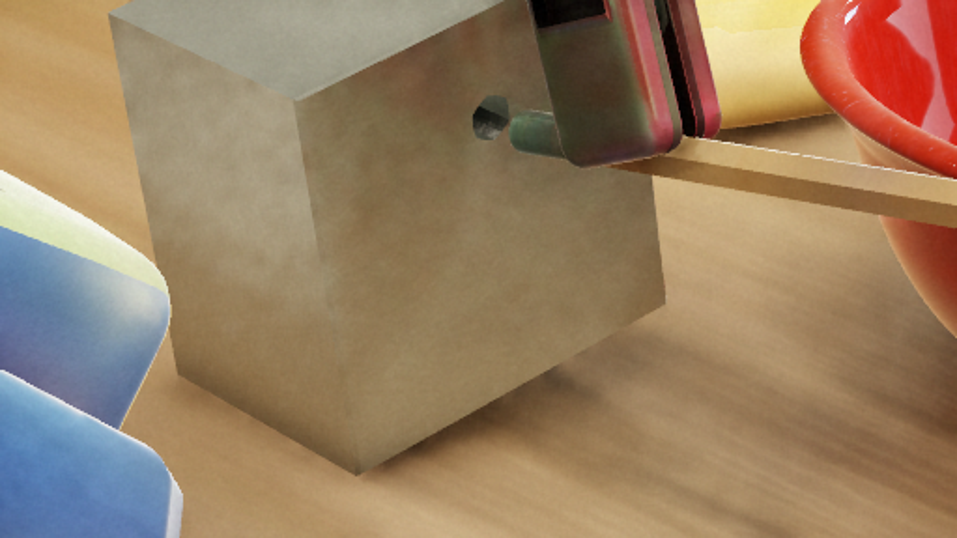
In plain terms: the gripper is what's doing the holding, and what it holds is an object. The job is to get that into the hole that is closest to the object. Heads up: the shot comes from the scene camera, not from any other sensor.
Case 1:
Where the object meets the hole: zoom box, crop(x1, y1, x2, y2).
crop(390, 20, 580, 210)
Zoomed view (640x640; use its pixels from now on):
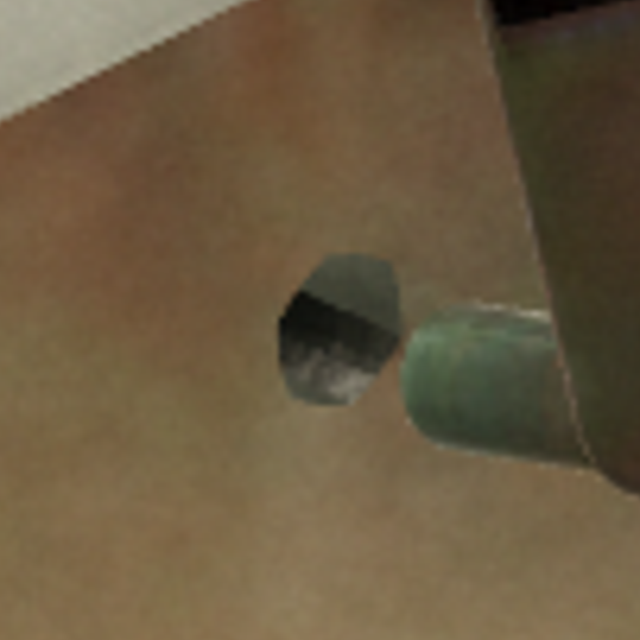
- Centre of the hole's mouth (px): (340, 330)
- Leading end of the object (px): (447, 373)
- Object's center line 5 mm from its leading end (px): (520, 386)
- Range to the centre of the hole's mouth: 59.9 cm
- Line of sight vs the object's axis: 42°
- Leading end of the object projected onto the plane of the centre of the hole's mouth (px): (286, 301)
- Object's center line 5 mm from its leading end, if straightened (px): (519, 405)
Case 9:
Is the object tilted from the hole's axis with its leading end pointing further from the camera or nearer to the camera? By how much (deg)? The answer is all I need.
Further, 4°
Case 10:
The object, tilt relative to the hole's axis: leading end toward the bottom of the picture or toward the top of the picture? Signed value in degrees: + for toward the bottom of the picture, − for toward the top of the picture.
10
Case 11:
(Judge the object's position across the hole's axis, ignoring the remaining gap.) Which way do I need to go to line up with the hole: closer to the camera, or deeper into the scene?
Deeper into the scene.
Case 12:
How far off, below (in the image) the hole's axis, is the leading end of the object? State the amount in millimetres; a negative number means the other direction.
-0.2
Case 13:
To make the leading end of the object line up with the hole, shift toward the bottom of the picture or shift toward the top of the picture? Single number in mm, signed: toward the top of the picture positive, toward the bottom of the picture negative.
-0.2
